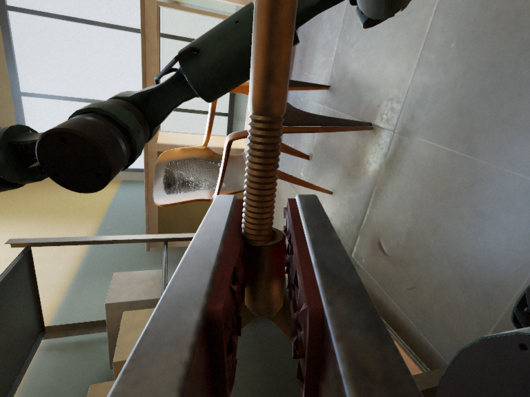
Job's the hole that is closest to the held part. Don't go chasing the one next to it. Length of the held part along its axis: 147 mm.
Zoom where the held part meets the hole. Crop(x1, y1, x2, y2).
crop(150, 80, 370, 300)
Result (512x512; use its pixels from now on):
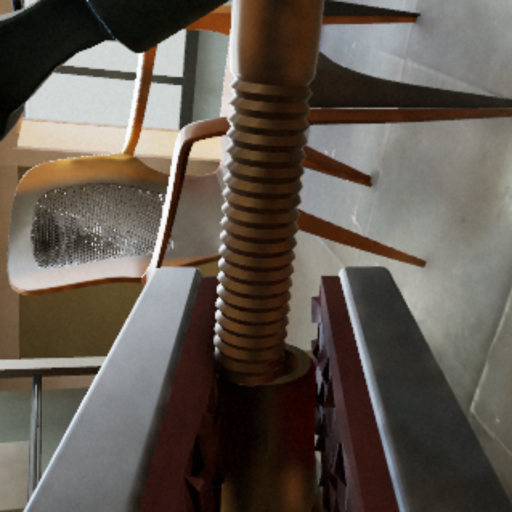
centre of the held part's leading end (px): [247, 373]
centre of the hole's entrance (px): [265, 361]
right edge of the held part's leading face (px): [283, 375]
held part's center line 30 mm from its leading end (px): [276, 15]
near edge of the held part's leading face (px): [247, 393]
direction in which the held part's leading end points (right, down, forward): [-0.08, 0.92, 0.38]
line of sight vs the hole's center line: 62°
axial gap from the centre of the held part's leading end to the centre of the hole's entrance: 1.2 mm
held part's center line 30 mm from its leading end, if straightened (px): [239, 13]
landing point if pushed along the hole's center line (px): [247, 385]
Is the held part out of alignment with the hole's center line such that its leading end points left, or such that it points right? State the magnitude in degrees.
left, 5°
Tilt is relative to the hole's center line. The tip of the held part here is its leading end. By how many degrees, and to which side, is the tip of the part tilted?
5° to the left
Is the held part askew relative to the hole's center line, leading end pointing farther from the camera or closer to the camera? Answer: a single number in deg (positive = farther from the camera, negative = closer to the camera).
2
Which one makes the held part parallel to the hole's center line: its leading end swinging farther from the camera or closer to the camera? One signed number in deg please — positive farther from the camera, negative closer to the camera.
-2
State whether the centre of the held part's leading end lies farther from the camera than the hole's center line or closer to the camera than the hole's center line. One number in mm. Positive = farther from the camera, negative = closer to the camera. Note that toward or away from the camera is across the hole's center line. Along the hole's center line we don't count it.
-4.4
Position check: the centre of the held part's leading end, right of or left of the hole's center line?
left
